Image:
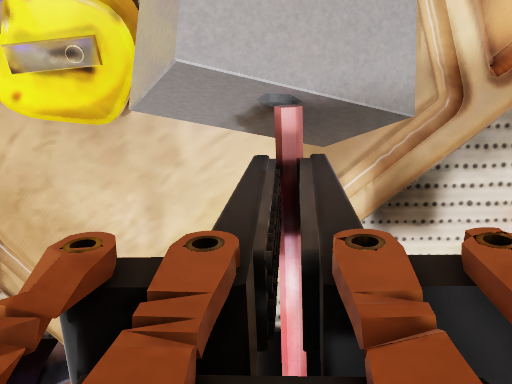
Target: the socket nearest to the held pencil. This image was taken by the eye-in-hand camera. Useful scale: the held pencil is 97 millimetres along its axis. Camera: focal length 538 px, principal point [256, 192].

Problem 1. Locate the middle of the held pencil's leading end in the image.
[288, 106]
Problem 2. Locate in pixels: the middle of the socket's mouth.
[279, 100]
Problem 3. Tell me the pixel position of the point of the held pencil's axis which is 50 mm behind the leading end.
[292, 276]
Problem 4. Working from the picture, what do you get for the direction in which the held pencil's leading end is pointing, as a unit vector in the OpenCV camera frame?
[-0.04, -0.96, -0.27]
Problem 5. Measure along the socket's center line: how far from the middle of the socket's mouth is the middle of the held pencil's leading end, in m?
0.0021 m
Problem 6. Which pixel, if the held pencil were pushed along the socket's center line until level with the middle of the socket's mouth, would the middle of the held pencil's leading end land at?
[288, 98]
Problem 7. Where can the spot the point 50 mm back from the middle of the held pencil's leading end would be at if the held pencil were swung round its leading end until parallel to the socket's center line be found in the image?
[277, 293]
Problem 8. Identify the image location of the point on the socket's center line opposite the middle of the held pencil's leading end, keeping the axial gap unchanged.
[279, 107]
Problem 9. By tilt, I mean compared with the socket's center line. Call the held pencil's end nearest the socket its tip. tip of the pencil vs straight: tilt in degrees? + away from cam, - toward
-25°
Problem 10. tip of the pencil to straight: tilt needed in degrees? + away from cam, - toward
+25°
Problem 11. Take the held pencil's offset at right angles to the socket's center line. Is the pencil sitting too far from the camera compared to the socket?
No
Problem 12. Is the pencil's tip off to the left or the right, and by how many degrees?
The left, 5°
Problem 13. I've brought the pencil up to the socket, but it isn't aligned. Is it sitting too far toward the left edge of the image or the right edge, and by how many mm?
The right edge, 2.5 mm
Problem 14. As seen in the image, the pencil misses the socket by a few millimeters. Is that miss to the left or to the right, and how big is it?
To the right, 2.5 mm
